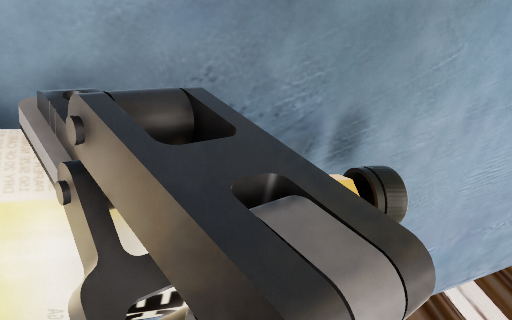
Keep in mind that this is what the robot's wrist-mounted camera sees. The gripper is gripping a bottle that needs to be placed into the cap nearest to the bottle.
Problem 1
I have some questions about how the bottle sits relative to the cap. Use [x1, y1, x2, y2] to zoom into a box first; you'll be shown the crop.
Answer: [290, 120, 400, 230]
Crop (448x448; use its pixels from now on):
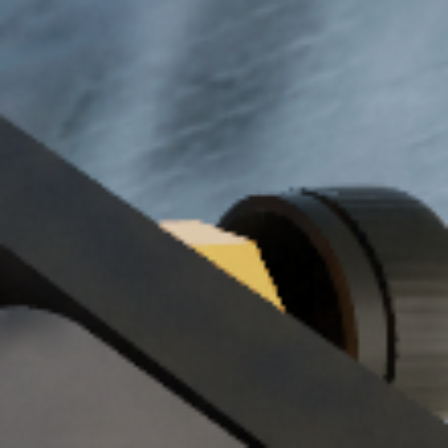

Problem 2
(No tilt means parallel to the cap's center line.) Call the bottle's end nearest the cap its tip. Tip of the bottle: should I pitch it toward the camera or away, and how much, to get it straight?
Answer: Toward, 7°

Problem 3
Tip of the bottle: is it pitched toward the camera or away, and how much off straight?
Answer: Away, 7°

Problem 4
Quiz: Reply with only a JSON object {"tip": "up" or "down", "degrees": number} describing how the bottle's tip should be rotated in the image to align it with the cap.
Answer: {"tip": "up", "degrees": 2}

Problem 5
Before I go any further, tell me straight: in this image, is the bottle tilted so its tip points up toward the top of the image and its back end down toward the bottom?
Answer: No
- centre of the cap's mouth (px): [271, 325]
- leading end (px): [212, 332]
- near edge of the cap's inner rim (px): [343, 315]
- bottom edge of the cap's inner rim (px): [290, 443]
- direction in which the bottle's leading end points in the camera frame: [0.89, -0.02, 0.46]
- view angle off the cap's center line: 56 deg
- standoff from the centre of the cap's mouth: 7.5 mm
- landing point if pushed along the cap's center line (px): [270, 324]
